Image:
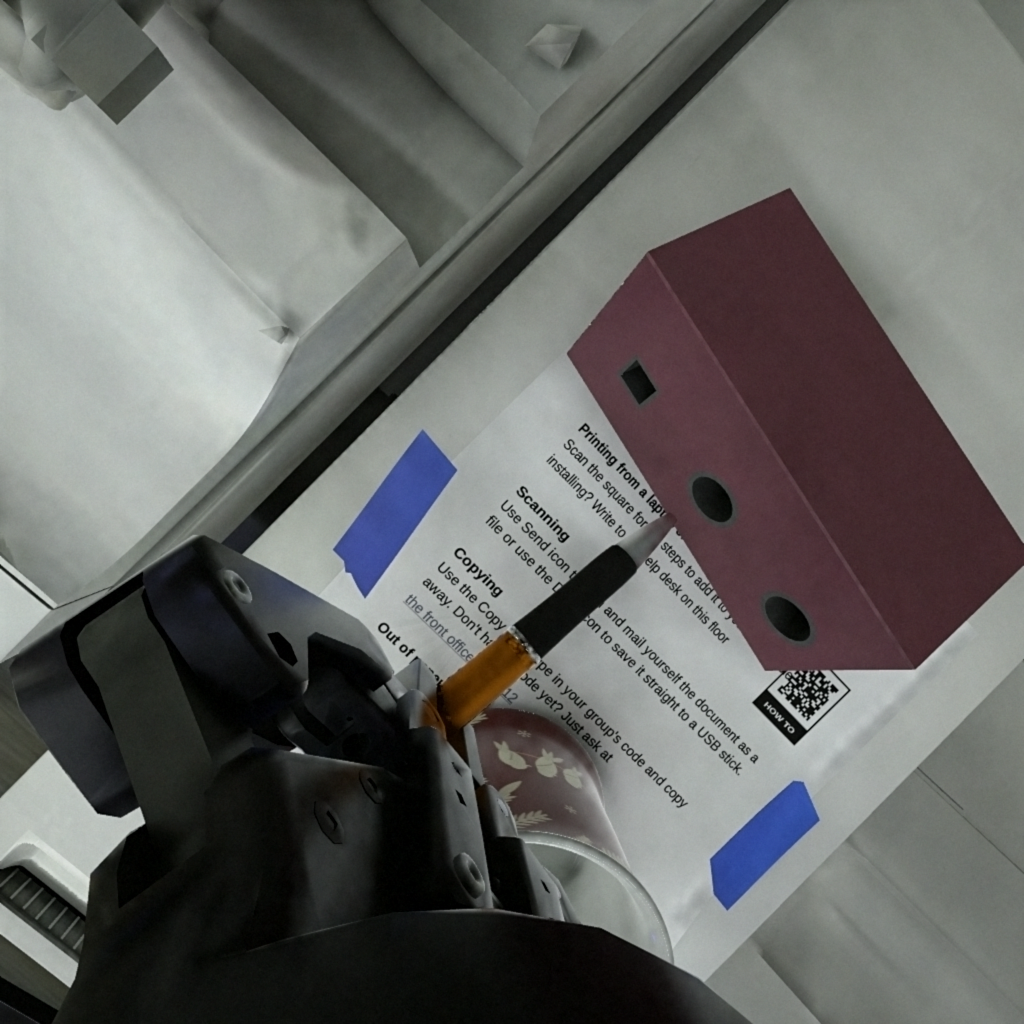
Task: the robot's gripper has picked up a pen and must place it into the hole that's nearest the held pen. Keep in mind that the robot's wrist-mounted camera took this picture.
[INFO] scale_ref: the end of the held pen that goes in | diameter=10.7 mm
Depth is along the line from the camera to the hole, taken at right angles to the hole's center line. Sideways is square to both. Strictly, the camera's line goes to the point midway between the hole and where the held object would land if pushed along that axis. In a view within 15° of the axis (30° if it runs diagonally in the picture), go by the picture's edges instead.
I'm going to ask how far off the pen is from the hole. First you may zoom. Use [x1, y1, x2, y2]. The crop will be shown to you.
[560, 400, 780, 620]
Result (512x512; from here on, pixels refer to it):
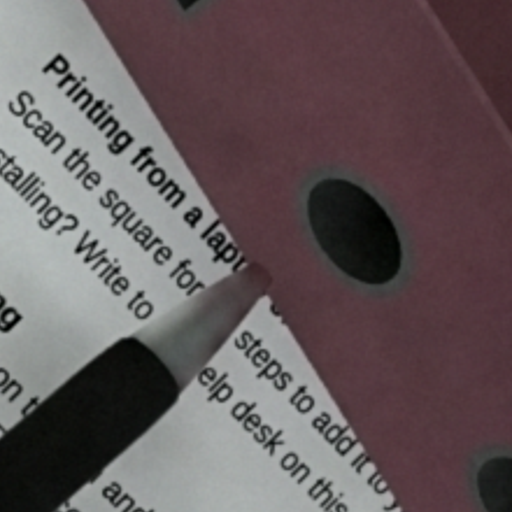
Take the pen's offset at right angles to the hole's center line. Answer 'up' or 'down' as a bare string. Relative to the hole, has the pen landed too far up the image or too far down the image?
up
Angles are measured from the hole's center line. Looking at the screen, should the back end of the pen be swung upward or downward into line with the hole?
upward
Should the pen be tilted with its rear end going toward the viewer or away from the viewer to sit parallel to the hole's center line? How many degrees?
Toward, 12°
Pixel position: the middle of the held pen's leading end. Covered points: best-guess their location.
(262, 272)
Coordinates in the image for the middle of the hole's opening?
(353, 231)
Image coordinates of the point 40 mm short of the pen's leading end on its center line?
(14, 483)
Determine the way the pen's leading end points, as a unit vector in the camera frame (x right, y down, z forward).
[0.77, -0.62, 0.18]
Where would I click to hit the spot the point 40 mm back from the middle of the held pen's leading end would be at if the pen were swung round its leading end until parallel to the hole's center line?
(7, 441)
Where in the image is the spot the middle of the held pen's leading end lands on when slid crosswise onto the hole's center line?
(270, 287)
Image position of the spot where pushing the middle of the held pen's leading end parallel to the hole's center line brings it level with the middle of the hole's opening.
(345, 217)
